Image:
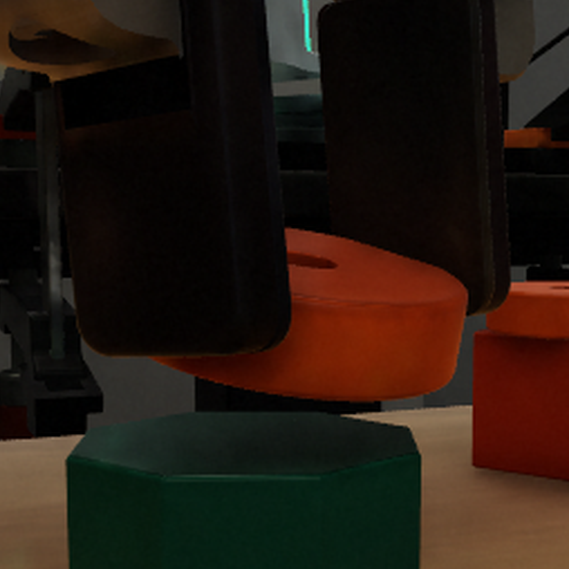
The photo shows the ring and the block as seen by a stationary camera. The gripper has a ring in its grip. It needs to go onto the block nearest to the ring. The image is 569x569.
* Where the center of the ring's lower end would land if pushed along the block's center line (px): (287, 442)
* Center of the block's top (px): (248, 439)
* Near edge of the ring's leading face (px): (285, 398)
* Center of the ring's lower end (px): (286, 348)
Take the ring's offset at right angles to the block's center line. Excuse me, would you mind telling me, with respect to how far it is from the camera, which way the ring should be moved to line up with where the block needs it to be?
Farther from the camera
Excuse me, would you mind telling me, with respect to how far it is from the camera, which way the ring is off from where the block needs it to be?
Too near the camera
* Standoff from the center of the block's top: 10.4 mm
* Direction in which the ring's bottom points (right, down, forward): [-0.19, 0.95, 0.26]
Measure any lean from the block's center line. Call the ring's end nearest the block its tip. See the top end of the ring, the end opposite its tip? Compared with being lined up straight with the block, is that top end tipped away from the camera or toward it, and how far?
Toward the camera, 8 degrees.
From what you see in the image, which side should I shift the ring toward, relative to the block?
The left
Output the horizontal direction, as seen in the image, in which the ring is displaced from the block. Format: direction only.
right
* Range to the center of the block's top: 15.1 cm
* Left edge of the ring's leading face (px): (112, 323)
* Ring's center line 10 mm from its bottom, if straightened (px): (286, 256)
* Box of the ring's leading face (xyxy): [112, 301, 452, 404]
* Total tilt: 12°
